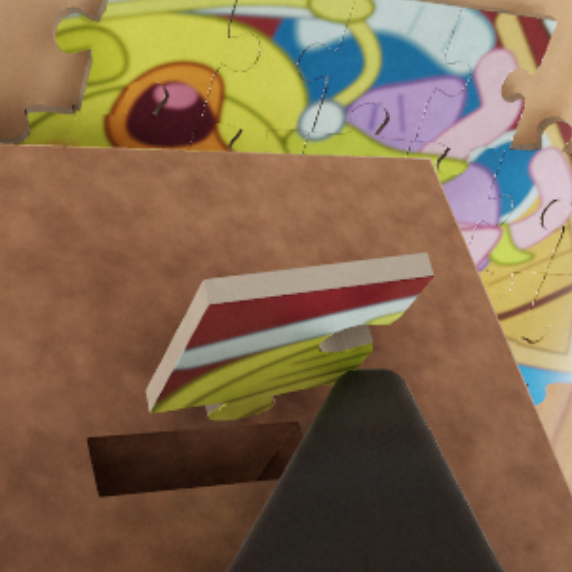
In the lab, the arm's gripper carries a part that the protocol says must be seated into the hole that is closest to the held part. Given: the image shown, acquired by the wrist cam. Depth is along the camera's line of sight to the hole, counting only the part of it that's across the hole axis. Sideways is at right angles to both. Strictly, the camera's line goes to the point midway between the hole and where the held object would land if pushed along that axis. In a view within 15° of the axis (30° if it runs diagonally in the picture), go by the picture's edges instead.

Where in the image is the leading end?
[233, 408]
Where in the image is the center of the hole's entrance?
[204, 457]
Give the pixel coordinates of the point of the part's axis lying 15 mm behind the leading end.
[282, 336]
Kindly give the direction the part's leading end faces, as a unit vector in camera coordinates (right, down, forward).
[-0.34, 0.49, 0.80]
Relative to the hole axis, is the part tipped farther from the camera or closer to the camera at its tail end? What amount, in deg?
16° closer
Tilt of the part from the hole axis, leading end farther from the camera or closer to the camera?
farther
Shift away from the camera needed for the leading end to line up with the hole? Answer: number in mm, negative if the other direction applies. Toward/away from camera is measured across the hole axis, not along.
0.2
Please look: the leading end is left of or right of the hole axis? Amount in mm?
0.1 mm left
